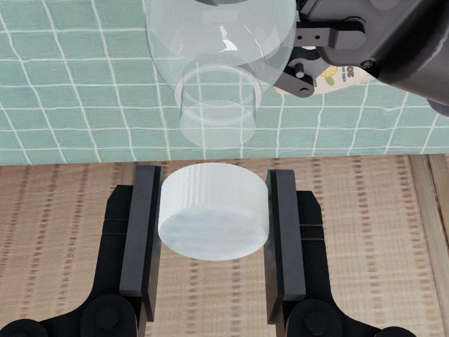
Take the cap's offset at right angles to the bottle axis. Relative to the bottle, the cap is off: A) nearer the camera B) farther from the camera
A
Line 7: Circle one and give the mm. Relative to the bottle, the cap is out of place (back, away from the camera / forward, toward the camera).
Forward, toward the camera, 12.1 mm
